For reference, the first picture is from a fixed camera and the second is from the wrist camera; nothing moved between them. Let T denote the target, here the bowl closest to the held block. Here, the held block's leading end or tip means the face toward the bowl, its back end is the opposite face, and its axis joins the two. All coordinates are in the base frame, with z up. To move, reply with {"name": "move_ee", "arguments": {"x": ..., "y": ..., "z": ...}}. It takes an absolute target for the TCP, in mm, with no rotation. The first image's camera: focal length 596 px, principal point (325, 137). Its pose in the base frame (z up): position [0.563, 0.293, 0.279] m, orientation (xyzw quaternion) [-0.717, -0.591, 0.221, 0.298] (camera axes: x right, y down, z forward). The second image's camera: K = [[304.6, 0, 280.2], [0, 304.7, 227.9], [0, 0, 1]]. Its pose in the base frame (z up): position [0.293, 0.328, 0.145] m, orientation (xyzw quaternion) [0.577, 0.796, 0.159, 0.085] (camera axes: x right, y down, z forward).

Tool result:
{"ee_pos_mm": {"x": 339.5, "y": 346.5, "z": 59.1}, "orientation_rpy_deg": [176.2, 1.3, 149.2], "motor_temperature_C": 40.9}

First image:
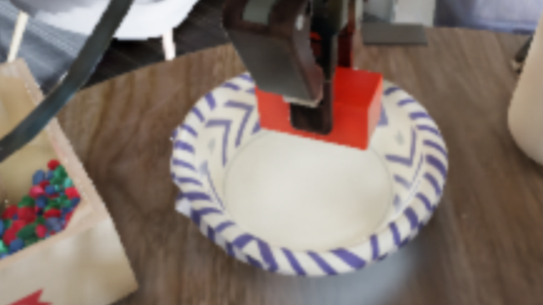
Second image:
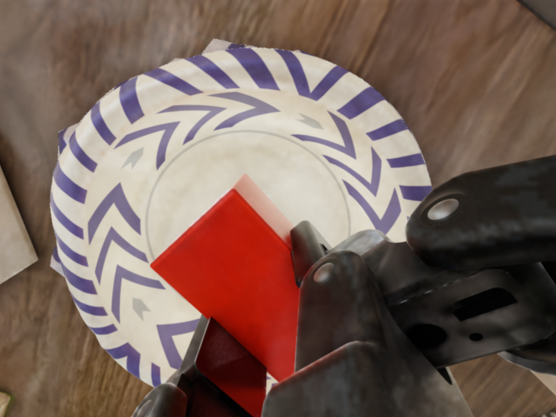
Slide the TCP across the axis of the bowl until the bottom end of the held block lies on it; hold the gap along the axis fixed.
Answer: {"name": "move_ee", "arguments": {"x": 348.0, "y": 340.4, "z": 59.1}}
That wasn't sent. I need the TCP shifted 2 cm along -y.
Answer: {"name": "move_ee", "arguments": {"x": 339.5, "y": 326.5, "z": 59.1}}
